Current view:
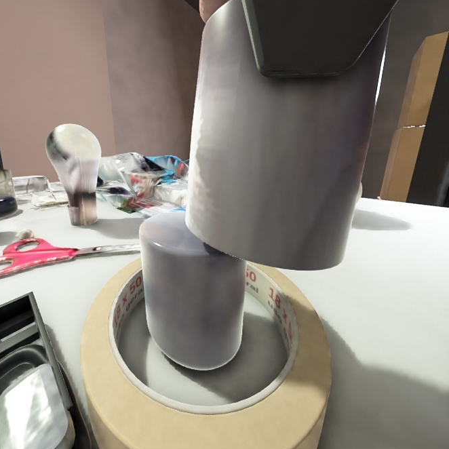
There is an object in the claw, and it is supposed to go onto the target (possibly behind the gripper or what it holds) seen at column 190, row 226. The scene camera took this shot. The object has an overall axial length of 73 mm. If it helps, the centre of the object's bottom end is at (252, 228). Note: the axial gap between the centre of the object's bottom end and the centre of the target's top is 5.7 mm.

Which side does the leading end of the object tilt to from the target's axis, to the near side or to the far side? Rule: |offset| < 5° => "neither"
neither
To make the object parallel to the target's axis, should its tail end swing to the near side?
No
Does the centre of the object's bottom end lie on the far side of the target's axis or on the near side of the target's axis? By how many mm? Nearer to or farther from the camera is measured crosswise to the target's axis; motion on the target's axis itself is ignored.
11.5 mm to the near side
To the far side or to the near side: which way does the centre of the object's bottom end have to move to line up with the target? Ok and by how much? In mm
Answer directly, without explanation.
11.5 mm to the far side
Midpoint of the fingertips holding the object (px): (280, 101)
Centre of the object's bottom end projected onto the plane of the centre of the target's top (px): (251, 243)
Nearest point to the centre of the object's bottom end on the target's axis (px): (190, 214)
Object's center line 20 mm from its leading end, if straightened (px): (256, 170)
